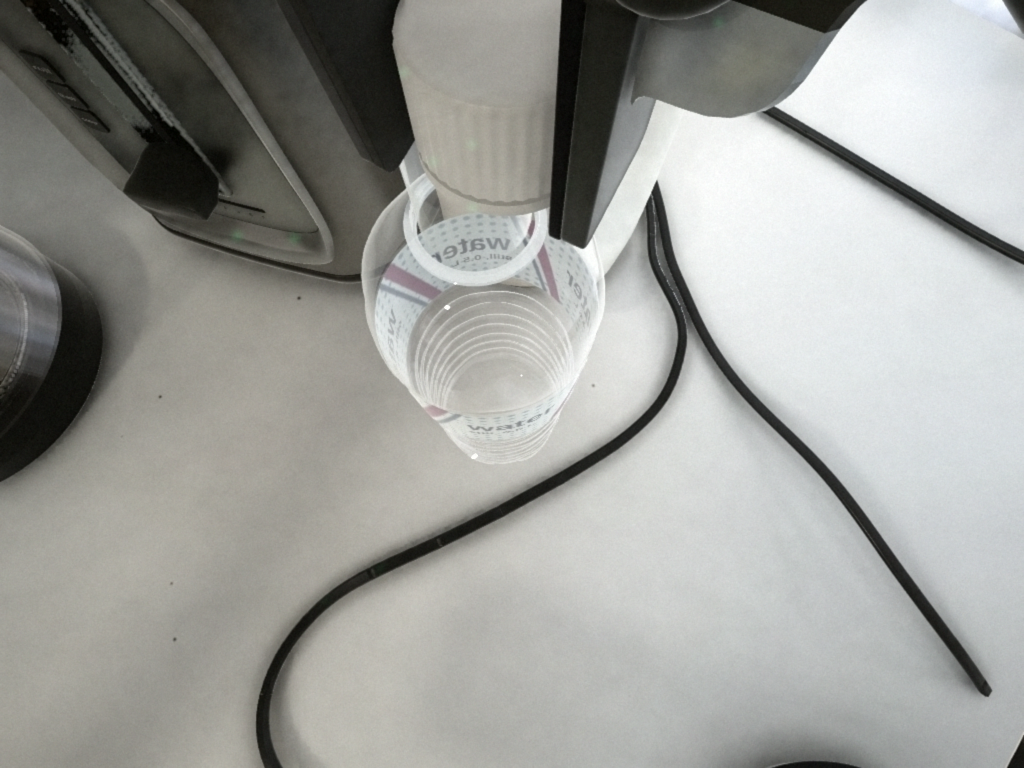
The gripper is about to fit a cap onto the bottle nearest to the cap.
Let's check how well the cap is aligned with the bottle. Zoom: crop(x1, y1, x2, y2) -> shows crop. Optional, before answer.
crop(300, 0, 680, 380)
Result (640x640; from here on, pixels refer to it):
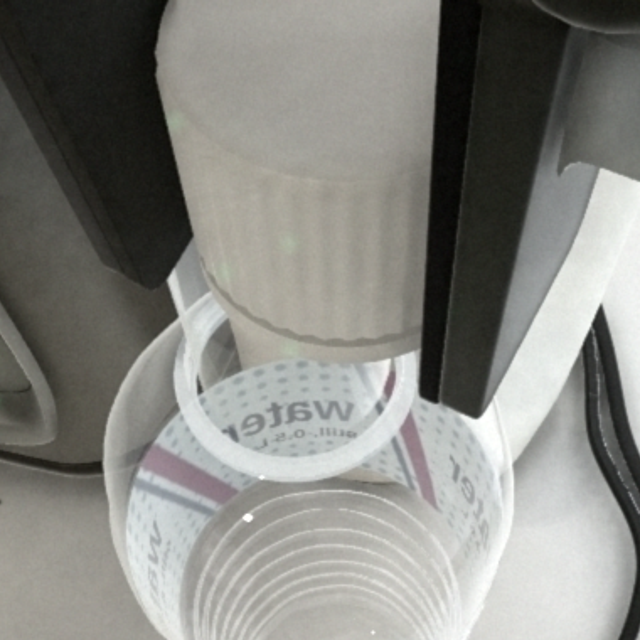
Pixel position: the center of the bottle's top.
(282, 261)
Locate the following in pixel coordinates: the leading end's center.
(347, 236)
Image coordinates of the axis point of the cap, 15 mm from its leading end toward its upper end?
(345, 74)
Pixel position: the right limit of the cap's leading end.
(495, 227)
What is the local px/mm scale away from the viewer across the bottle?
8.4
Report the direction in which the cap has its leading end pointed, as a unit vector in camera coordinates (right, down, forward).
[0.00, 0.29, 0.96]
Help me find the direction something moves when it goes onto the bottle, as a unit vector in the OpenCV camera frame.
[0.01, 0.28, 0.96]
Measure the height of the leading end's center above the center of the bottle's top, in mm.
3.7 mm
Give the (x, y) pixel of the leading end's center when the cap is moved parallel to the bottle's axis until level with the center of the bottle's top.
(348, 267)
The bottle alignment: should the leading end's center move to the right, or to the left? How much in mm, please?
left, 6.4 mm
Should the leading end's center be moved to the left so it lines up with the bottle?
yes
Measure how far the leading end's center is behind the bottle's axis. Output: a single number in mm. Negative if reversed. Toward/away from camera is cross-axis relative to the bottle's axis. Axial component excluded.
-1.2
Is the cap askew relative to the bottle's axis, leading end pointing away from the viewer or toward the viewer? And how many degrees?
0 degrees
